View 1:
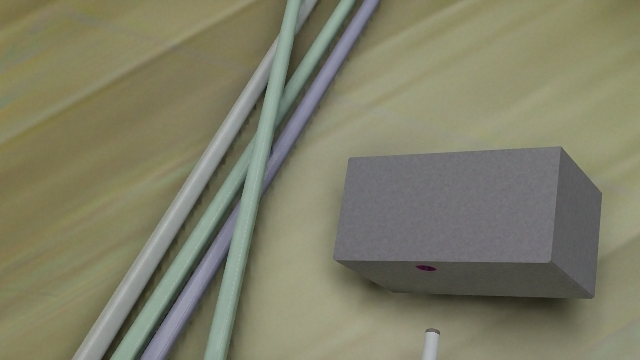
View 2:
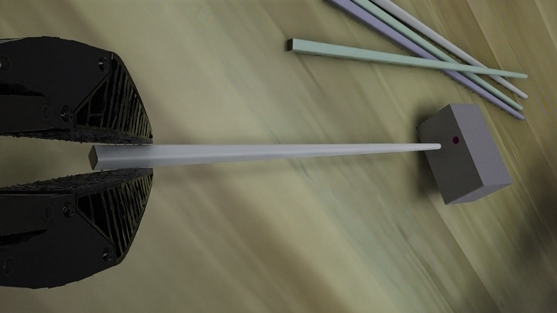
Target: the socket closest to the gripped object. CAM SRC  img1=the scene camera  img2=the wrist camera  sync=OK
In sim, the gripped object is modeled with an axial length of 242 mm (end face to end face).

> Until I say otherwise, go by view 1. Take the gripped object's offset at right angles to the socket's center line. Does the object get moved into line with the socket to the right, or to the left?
left
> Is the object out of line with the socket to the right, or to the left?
right
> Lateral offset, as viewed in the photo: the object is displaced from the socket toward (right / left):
Right
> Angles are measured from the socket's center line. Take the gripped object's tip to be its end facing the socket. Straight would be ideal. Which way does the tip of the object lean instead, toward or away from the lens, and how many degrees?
Away from the lens, 11°
